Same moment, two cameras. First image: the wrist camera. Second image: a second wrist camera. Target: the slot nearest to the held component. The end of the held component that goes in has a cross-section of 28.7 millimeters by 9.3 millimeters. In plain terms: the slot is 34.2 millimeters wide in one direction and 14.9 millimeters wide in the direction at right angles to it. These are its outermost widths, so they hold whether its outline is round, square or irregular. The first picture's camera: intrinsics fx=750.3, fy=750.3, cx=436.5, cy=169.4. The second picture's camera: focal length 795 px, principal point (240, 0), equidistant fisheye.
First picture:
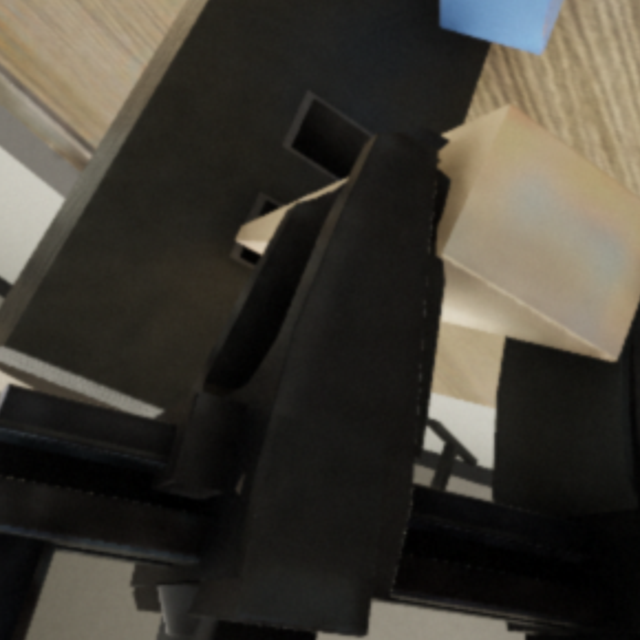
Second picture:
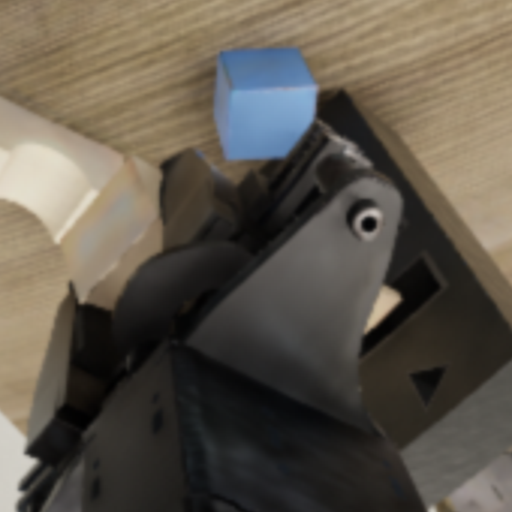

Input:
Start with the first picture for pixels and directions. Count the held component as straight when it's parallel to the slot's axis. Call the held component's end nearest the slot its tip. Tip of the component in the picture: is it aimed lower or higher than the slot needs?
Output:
higher
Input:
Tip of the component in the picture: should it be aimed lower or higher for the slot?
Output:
lower
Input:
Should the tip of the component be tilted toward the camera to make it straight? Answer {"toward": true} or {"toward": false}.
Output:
{"toward": true}
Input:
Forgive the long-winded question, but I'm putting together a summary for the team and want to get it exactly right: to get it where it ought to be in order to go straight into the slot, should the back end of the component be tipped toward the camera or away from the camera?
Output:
Away
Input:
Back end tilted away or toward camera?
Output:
toward
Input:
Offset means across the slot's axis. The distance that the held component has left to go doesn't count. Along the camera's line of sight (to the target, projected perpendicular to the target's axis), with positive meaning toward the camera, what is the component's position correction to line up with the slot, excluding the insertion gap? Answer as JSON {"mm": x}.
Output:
{"mm": -7.8}
